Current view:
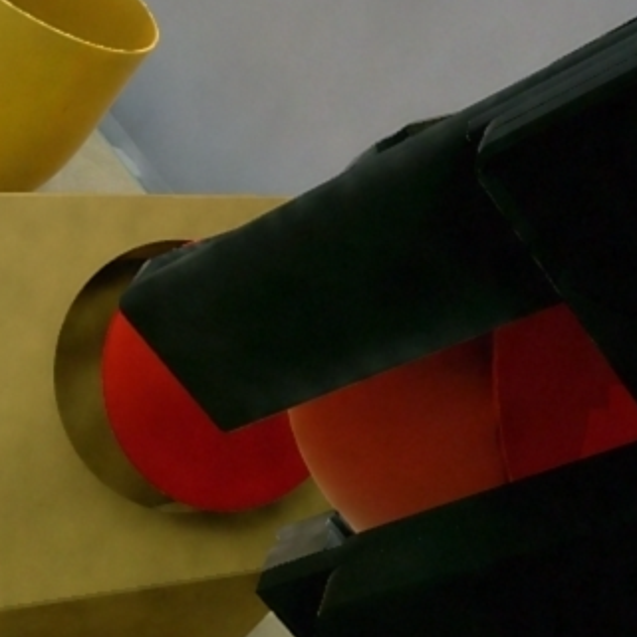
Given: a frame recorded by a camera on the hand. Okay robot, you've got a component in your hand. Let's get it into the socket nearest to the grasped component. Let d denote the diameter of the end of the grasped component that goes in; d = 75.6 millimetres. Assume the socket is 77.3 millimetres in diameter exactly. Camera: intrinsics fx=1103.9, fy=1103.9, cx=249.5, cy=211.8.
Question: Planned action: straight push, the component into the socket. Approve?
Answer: Not yet. Swing the component's tail end 5° toward the top of the picture, pivoting on its leading end. Shift the component 1.7 mm toward the top of the picture and 7.9 mm nearer to the camera. Then push it straight in.

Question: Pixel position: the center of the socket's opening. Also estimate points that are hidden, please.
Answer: (185, 372)

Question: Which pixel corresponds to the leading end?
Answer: (229, 371)

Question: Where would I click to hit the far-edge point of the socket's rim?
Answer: (303, 352)

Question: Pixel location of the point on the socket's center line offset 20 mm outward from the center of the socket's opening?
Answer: (213, 367)

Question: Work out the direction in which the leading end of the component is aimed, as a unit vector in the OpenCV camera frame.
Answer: [-0.43, 0.11, 0.89]

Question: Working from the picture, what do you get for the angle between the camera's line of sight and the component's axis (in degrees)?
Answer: 25°

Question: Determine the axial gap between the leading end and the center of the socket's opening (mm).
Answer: 12.6 mm

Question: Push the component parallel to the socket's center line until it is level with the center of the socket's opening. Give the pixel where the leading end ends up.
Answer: (212, 374)
